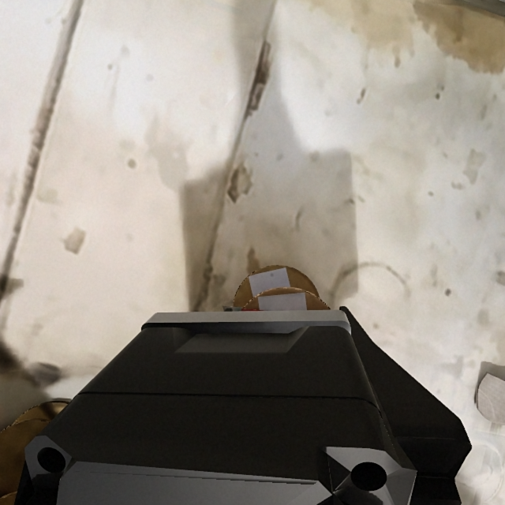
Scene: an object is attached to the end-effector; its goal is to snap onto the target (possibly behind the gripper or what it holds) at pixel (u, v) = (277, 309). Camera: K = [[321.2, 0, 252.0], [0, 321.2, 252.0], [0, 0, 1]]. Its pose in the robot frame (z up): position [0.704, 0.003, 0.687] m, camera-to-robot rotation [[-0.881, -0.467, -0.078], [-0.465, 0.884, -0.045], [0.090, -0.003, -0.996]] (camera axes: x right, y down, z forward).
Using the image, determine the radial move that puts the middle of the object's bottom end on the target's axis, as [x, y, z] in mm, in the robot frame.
[3.9, -8.9, 0.0]
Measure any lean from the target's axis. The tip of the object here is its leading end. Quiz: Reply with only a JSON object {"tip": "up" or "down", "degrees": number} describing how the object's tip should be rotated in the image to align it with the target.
{"tip": "down", "degrees": 6.8}
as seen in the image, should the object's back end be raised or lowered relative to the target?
it should be raised.
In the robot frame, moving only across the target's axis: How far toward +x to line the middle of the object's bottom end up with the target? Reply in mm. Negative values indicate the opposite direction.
+3.9
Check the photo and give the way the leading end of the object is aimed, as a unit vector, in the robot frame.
[-0.14, -0.21, -0.97]
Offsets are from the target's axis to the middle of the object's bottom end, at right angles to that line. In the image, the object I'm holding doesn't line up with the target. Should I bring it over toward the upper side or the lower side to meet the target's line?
upper
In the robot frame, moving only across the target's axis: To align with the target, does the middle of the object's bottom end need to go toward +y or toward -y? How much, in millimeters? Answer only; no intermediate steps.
8.9 mm -y
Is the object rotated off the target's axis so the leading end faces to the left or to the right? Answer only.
Right
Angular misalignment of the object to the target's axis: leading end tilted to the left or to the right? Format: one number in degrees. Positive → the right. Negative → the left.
+12.8
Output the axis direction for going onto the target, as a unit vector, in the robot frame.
[0.00, 0.00, -1.00]
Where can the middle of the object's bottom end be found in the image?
(286, 339)
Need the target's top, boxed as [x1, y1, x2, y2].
[232, 264, 321, 355]
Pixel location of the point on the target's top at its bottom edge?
(277, 355)
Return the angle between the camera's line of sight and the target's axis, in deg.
13.8
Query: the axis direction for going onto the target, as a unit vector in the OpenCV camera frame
[-0.09, 0.00, 1.00]
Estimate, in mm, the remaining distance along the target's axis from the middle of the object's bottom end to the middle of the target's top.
Hard to tell from nearly end-on: about 21 to 43 mm. A side view would help.
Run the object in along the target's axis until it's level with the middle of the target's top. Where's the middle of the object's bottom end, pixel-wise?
(276, 325)
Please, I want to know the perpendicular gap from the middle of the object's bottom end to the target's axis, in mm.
9.8
